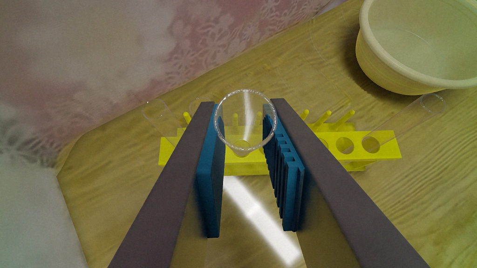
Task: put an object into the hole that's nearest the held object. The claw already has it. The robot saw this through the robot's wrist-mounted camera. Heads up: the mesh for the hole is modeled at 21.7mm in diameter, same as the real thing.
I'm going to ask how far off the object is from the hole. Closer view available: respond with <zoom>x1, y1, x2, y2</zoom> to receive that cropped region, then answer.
<zoom>190, 80, 290, 180</zoom>
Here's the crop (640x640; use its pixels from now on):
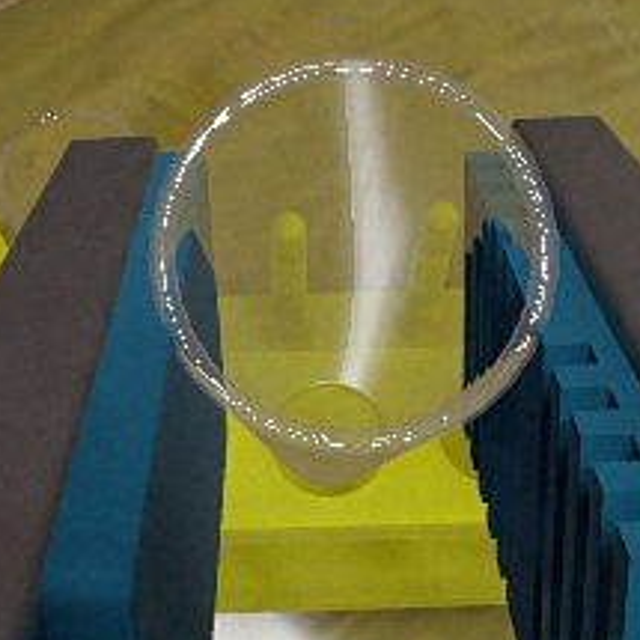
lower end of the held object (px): [327, 436]
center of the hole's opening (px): [328, 439]
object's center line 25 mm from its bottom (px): [328, 428]
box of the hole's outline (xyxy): [271, 385, 386, 495]
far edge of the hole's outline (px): [333, 385]
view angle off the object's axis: 3 deg
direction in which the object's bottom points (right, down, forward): [0.01, 0.12, 0.99]
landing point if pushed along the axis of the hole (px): [326, 451]
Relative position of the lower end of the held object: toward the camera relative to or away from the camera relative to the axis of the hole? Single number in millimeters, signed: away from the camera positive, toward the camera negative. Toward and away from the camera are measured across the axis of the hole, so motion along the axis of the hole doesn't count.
-2
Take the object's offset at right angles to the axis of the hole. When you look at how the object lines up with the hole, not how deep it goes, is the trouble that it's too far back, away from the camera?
No
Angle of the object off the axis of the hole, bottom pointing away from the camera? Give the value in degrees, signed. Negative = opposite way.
14
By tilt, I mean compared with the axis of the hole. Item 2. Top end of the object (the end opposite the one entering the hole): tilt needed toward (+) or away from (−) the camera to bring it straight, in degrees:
-14°
